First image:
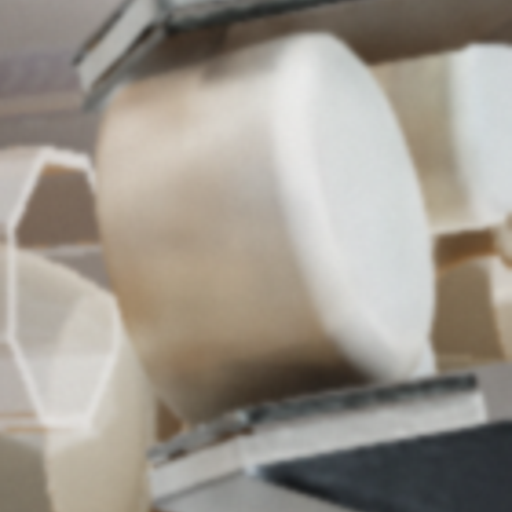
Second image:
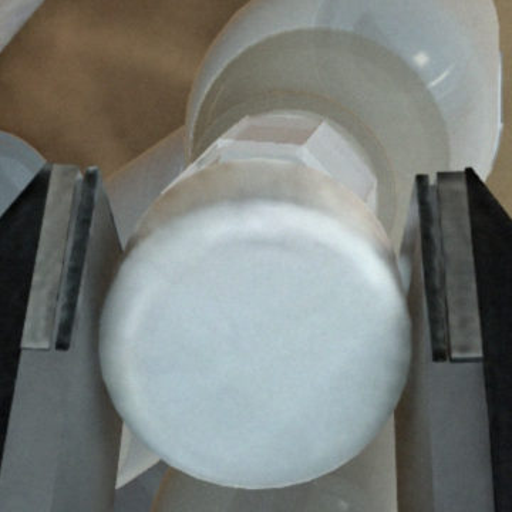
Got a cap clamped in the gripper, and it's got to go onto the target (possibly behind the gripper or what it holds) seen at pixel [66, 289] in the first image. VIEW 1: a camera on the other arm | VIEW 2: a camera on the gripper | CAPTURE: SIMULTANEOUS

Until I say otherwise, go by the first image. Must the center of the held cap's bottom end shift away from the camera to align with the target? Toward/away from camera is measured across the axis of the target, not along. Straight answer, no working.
No
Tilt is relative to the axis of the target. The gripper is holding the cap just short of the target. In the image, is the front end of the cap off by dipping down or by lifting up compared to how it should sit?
down
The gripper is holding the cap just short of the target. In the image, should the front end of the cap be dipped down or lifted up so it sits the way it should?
up
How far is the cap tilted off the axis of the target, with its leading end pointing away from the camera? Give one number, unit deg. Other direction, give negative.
0
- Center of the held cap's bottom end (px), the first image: (173,260)
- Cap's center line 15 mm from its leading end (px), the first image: (339,214)
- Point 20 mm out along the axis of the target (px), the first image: (286,274)
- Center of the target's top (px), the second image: (259,242)
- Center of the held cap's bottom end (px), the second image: (259,293)
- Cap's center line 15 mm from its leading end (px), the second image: (253,347)
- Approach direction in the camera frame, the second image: [0.23, -0.36, 0.90]
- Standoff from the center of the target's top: 0.89 cm
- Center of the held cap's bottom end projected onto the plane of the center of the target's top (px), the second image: (275,267)
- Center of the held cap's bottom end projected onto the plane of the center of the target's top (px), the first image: (79,267)
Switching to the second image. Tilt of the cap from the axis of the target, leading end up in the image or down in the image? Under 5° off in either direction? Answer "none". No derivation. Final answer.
none
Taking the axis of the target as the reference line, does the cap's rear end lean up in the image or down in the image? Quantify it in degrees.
Up, 1°
